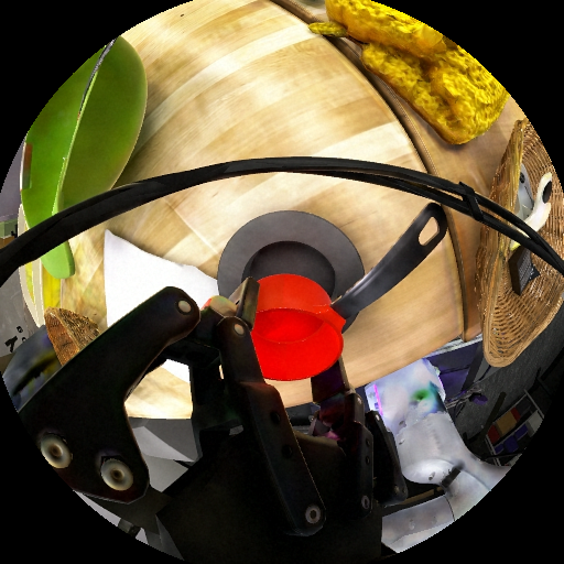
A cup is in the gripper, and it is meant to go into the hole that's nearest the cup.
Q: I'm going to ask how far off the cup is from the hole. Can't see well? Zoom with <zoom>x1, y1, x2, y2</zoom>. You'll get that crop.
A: <zoom>180, 170, 370, 360</zoom>
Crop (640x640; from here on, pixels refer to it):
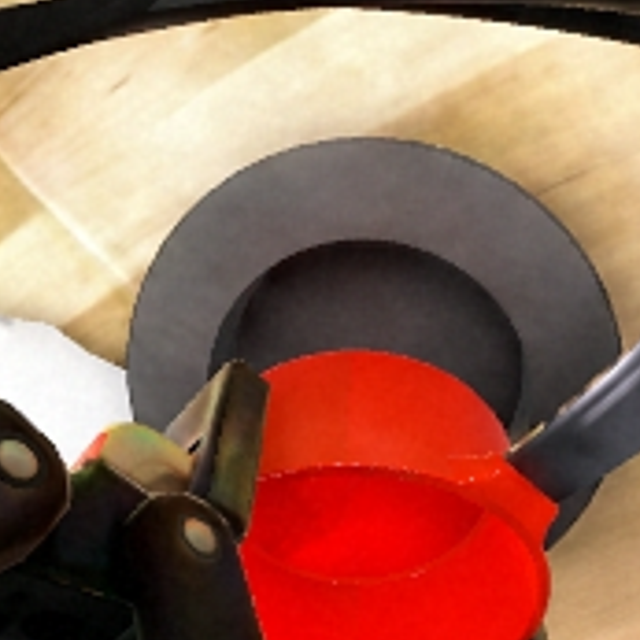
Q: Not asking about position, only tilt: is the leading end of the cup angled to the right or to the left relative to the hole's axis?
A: Left
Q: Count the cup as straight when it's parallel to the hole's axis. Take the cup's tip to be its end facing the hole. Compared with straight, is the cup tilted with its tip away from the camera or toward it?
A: It's tilted with its tip toward the camera.
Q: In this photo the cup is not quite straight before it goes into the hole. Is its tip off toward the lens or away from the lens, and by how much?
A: Toward the lens, 10.8°
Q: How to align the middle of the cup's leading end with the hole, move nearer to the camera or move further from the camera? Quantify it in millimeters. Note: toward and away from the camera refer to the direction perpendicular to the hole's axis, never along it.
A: Nearer, 12.3 mm
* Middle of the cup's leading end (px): [355, 482]
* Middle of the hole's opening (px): [365, 404]
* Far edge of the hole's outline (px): [326, 536]
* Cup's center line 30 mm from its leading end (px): [353, 606]
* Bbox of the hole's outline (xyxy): [208, 238, 532, 544]
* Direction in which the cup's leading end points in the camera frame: [0.02, -0.54, 0.84]
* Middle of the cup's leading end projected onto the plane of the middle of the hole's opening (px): [361, 462]
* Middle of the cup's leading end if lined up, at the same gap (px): [360, 422]
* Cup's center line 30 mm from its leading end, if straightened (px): [328, 575]
